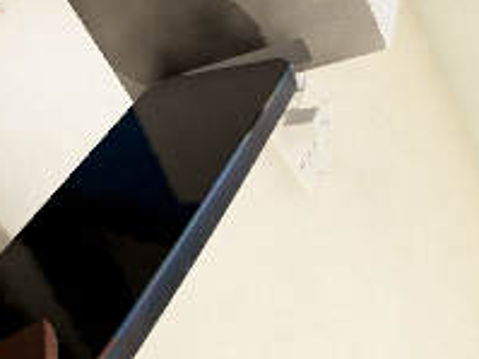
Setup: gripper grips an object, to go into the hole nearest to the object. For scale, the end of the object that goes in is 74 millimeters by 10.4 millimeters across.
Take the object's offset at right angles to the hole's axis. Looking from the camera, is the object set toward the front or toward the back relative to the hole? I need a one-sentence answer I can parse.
It is set toward the back.

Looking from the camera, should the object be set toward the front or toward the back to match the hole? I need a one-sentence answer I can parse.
It should be set toward the front.

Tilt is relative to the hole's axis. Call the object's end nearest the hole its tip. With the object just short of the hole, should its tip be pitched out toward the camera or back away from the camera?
Back away from the camera

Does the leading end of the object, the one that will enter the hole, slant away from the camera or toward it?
toward

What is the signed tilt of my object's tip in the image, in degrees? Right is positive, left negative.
4°

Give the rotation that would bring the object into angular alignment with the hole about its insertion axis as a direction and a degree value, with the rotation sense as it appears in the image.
anticlockwise 3 deg

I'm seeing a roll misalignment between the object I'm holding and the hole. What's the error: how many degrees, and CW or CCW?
3° CW
